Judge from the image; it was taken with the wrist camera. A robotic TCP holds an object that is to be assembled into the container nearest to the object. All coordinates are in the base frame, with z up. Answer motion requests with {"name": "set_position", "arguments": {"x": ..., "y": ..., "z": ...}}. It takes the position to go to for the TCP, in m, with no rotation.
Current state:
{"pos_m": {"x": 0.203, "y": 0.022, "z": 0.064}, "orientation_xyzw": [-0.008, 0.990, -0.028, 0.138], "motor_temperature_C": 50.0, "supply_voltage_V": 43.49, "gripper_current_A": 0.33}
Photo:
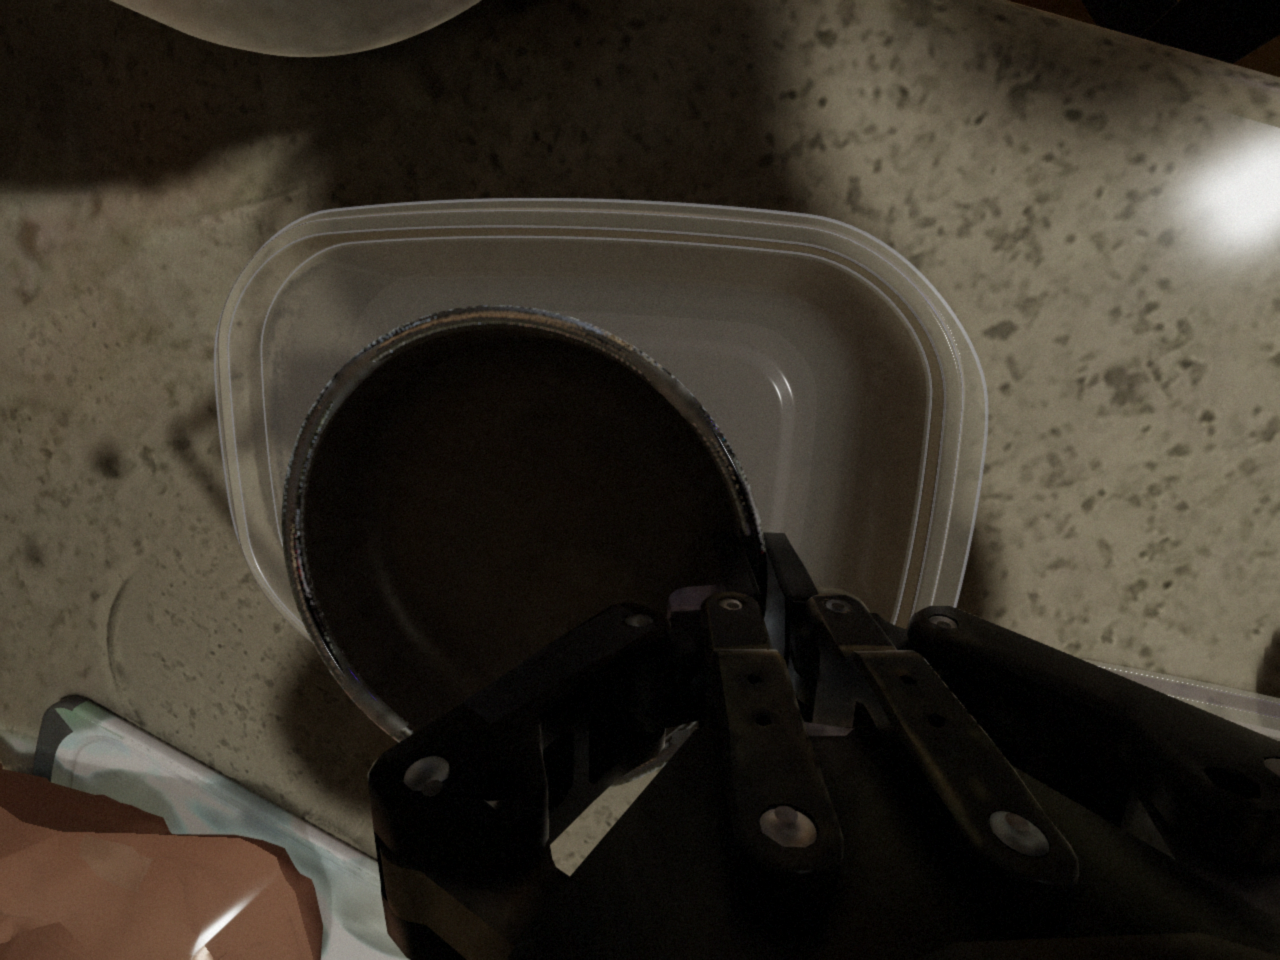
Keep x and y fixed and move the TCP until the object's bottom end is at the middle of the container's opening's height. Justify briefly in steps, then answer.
Now at {"x": 0.203, "y": 0.022, "z": 0.064}
Move by {"x": 0.000, "y": 0.000, "z": -0.007}
x: 0.203 + 0.000 = 0.203
y: 0.022 + 0.000 = 0.022
z: 0.064 - 0.007 = 0.057
=> {"name": "set_position", "arguments": {"x": 0.203, "y": 0.022, "z": 0.057}}
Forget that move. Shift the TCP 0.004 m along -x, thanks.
{"name": "set_position", "arguments": {"x": 0.199, "y": 0.022, "z": 0.064}}
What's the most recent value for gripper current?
0.33 A
